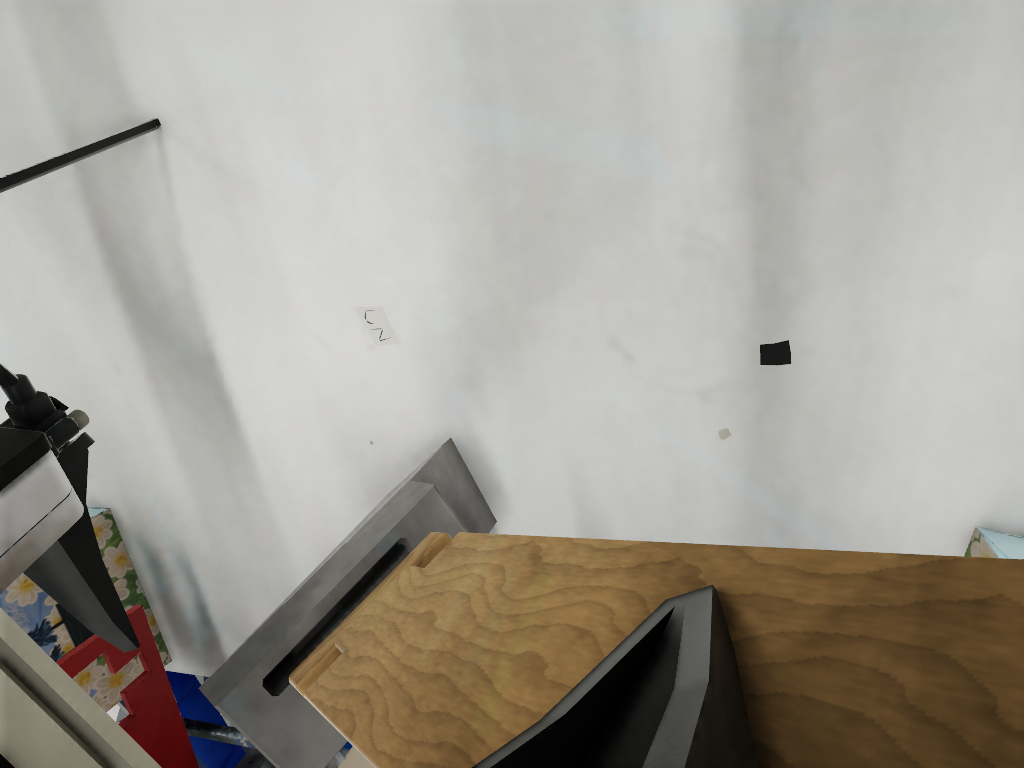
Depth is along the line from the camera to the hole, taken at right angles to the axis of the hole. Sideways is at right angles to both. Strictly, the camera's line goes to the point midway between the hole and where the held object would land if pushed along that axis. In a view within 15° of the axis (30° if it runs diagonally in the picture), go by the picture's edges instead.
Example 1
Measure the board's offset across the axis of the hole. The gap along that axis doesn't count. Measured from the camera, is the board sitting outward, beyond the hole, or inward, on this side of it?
Outward
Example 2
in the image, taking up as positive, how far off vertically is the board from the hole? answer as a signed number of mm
+5.7 mm
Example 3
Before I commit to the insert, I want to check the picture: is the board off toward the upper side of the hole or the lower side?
It's off toward the upper side in the picture.
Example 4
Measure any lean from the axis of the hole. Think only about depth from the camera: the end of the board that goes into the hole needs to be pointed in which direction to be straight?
Toward the camera
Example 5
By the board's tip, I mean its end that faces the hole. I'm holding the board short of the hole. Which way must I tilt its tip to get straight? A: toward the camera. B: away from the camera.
A
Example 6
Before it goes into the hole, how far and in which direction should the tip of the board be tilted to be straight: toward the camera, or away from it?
11.4° toward the camera
